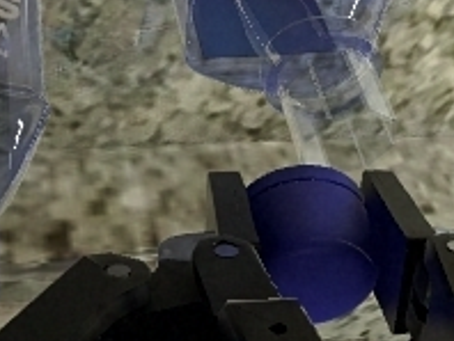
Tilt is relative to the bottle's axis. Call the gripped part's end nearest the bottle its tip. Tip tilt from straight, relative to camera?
14° away from the camera.

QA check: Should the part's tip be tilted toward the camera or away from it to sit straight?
The tip should be tilted 14° toward the camera.

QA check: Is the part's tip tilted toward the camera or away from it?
The tip is tilted 14° away from the camera.

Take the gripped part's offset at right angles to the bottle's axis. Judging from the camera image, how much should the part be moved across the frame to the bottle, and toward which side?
17 mm toward the right

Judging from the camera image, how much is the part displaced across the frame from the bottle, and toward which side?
17 mm toward the left

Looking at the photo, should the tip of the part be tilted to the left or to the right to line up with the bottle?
To the left.
